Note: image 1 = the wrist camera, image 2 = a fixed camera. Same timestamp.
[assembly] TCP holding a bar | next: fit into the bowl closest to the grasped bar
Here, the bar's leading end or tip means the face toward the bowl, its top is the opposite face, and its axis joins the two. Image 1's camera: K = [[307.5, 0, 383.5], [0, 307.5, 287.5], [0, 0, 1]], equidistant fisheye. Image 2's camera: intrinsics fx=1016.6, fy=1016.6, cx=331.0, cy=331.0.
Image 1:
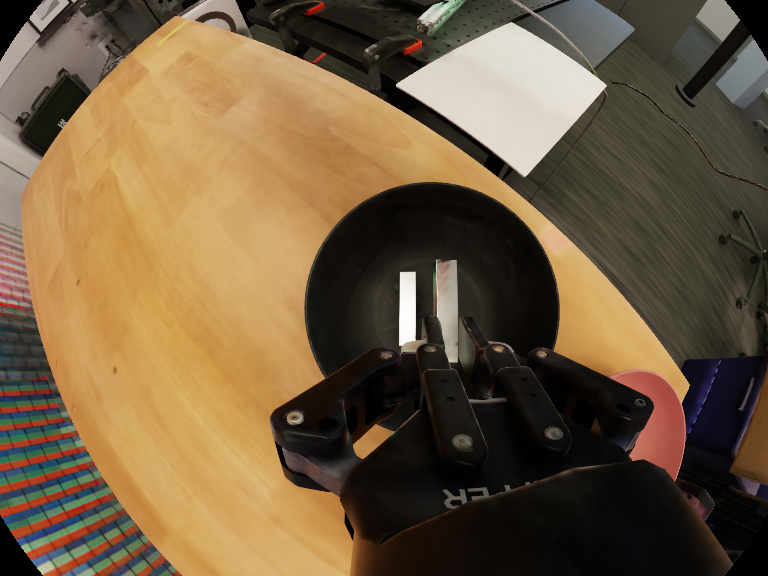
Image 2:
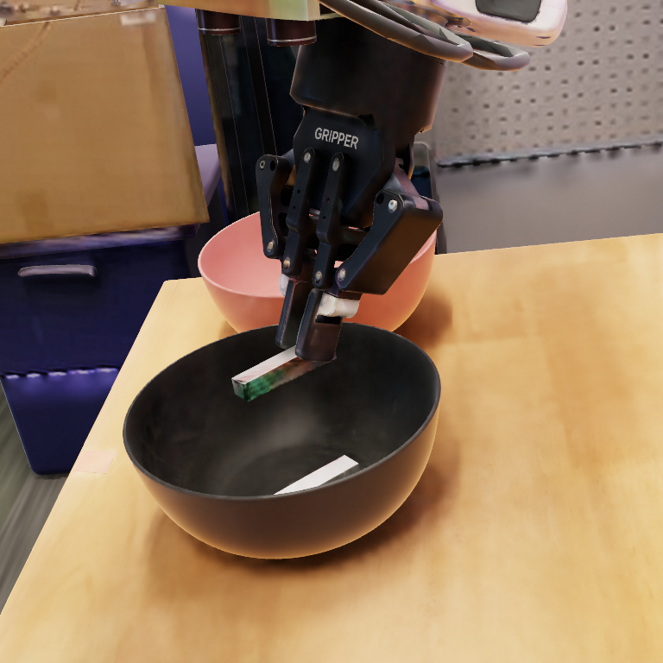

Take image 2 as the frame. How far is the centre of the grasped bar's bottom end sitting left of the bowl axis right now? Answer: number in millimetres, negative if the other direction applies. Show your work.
Leading end at x=286, y=376, bowl at x=281, y=397
Gap along the axis ≈ 9.5 mm
Pushed straight in, it lands at x=289, y=391
Its miss has a component of 9.6 px right
Scale that way ≈ 1.87 px/mm
Offset = 9.6 / 1.87 = 5.1 mm
Answer: -5.1
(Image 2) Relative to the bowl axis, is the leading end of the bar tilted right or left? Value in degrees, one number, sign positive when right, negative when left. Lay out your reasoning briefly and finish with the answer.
Leading end at x=286, y=376
10 mm back along its center line: x=283, y=359
If it were straight, that would be at x=283, y=360
The difference has a component of 0.1 px left
At about 1.89 px/mm, that's 0.1 / 1.89 = 0.1 mm
Its top leans asin(0.1 / 10) = 1° that way, so its leading end points right
Answer: 1
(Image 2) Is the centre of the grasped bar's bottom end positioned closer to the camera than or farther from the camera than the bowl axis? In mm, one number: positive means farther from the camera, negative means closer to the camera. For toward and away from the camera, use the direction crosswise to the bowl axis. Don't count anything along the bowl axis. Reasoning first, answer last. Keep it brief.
Leading end at x=286, y=376, bowl at x=281, y=397
Gap along the axis ≈ 9.5 mm
Pushed straight in, it lands at x=289, y=391
Its miss has a component of 4.9 px farther from the camera
Scale that way ≈ 0.97 px/mm
Offset = 4.9 / 0.97 = 5.1 mm
Answer: 5.1
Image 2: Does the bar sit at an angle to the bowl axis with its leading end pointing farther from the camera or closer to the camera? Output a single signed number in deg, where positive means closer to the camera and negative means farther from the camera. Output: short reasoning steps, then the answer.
Leading end at x=286, y=376
10 mm back along its center line: x=283, y=359
If it were straight, that would be at x=283, y=360
The difference has a component of 0.3 px farther from the camera
At about 0.93 px/mm, that's 0.3 / 0.93 = 0.3 mm
Its top leans asin(0.3 / 10) = 2° that way, so its leading end points closer to the camera
Answer: 2
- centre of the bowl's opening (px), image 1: x=438, y=302
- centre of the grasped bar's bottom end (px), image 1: x=443, y=312
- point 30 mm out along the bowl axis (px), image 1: x=445, y=294
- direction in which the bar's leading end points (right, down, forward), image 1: [0.02, 0.18, 0.98]
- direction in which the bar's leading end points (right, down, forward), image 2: [0.15, 0.88, 0.44]
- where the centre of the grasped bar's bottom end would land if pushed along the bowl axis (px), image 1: x=441, y=313
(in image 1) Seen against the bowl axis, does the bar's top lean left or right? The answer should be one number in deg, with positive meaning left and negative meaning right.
-2
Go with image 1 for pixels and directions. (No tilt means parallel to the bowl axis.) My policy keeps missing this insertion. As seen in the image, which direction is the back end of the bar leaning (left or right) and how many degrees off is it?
Right, 2 degrees
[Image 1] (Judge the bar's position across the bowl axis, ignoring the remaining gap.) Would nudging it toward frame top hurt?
No
